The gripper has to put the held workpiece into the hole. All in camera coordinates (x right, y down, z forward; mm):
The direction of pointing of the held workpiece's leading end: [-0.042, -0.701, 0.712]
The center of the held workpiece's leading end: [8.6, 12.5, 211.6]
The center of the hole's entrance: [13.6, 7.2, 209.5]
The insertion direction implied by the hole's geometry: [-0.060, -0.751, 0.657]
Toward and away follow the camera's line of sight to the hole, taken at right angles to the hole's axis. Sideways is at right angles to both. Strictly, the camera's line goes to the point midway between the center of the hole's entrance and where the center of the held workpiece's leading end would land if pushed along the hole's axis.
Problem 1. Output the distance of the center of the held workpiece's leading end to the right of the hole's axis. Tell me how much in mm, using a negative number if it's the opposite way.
-5.7

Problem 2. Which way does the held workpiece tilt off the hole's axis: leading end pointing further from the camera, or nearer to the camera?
Further

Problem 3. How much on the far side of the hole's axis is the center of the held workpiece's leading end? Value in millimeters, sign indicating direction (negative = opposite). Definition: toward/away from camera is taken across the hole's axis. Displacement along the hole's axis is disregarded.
4.4
